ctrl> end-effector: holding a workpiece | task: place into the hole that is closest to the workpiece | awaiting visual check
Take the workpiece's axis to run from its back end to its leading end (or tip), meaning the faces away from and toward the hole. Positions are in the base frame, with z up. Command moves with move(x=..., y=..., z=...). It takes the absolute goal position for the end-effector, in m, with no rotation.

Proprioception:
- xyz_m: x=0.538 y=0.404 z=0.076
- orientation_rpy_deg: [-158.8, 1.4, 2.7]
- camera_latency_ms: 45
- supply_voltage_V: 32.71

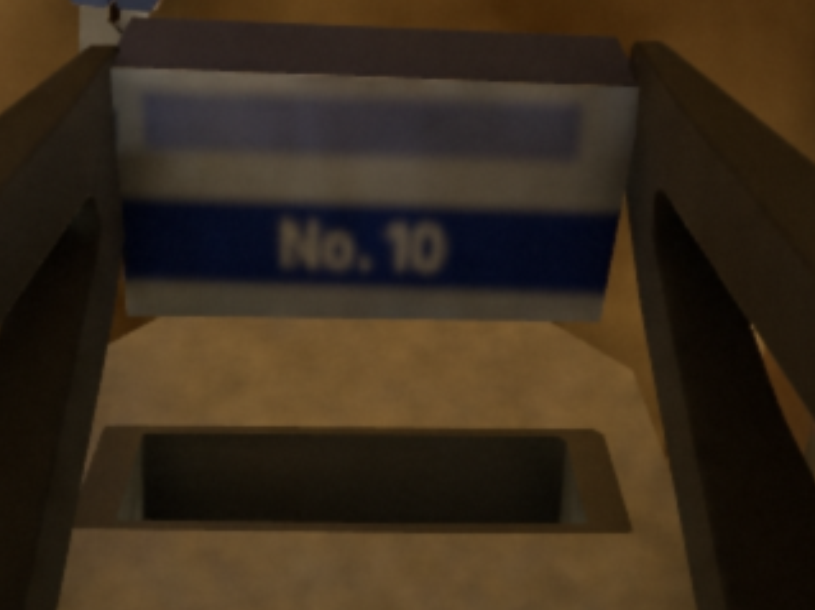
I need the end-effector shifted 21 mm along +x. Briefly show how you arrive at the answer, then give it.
Now at x=0.538 y=0.404 z=0.076
Move by x=0.021 y=0.000 z=0.000
x: 0.538 + 0.021 = 0.559
y: 0.404 + 0.000 = 0.404
z: 0.076 + 0.000 = 0.076
So: move(x=0.559, y=0.404, z=0.076)
